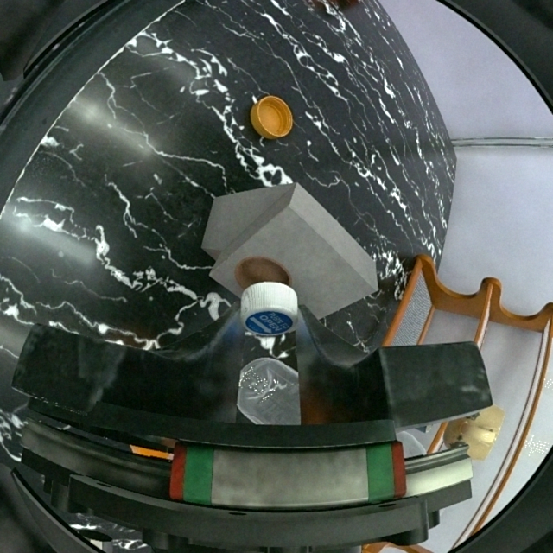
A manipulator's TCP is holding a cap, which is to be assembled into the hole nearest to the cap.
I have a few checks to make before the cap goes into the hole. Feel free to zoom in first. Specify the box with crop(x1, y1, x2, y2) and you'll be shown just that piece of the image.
crop(200, 210, 330, 340)
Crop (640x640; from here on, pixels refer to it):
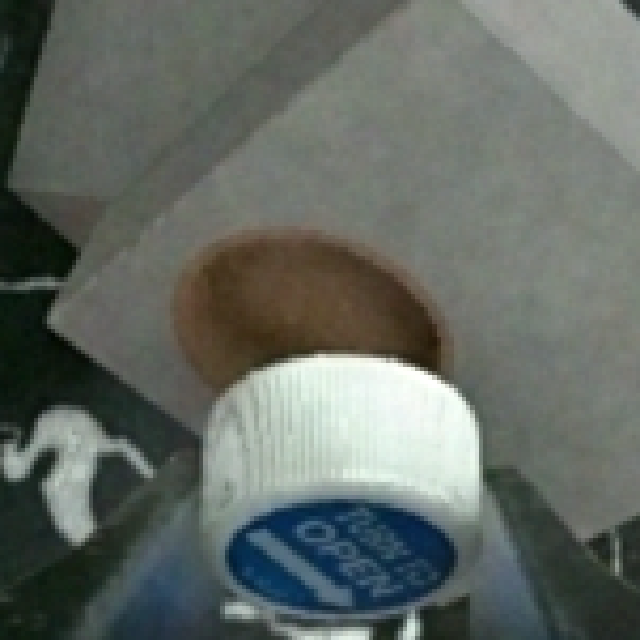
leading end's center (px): (341, 437)
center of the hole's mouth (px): (310, 341)
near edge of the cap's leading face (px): (371, 355)
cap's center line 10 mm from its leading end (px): (341, 514)
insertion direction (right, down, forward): [0.20, -0.68, 0.70]
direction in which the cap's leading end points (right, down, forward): [-0.01, -0.77, 0.63]
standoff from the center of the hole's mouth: 12 mm
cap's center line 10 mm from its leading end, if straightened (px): (321, 507)
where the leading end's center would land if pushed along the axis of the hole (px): (363, 363)
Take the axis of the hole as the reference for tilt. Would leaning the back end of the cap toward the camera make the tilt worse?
No
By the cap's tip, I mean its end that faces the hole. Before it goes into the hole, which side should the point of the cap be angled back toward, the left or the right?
It should be angled back toward the right.
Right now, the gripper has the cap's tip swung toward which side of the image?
Left
